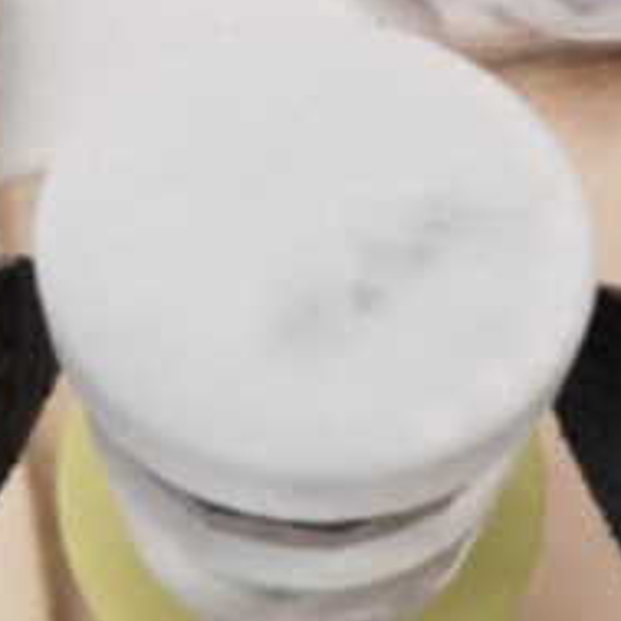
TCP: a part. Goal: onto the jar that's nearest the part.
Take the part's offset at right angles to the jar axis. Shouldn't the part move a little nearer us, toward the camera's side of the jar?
Yes
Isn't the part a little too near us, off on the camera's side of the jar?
No
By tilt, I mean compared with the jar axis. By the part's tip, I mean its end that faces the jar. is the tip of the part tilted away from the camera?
no
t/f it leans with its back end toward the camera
false
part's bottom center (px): x=311, y=265
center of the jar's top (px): x=310, y=310
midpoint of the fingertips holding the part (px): x=305, y=299
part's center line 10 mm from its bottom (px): x=316, y=212
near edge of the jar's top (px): x=296, y=533
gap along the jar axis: 9.7 mm
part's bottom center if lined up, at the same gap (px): x=312, y=271
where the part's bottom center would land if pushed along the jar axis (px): x=309, y=304
